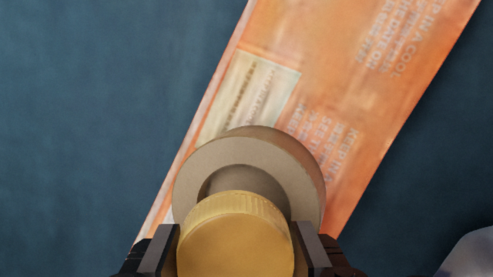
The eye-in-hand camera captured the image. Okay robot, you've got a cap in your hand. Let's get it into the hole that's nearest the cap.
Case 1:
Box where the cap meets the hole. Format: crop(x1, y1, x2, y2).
crop(130, 57, 350, 277)
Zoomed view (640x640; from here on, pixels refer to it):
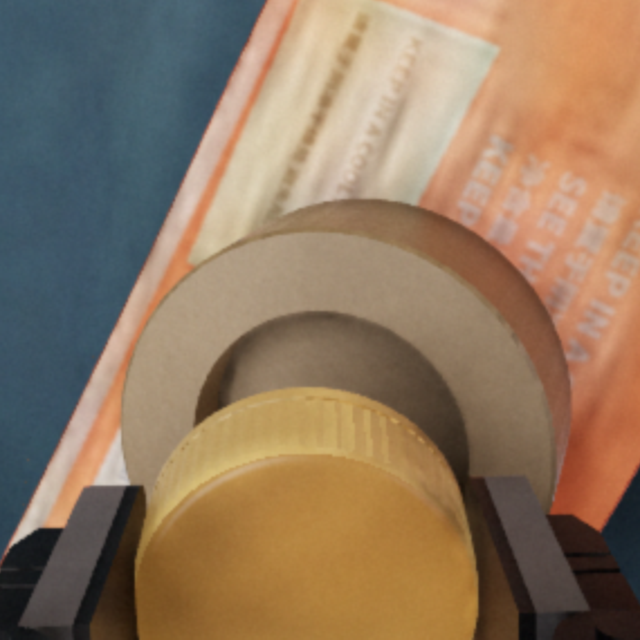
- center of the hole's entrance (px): (327, 449)
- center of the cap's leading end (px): (306, 532)
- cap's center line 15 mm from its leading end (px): (305, 599)
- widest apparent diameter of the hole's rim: 287 px
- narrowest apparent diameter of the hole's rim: 258 px
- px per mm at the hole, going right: 6.6
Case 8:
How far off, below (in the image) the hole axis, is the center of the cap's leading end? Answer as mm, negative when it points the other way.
0.2
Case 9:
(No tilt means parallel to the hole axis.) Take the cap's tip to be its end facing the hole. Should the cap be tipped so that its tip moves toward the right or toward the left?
Its tip should move toward the right.
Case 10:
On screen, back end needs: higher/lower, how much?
Higher, 6°
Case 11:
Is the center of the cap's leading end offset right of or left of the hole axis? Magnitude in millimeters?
right, 5.0 mm
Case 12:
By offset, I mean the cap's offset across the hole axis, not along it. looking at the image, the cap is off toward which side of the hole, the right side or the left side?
the right side
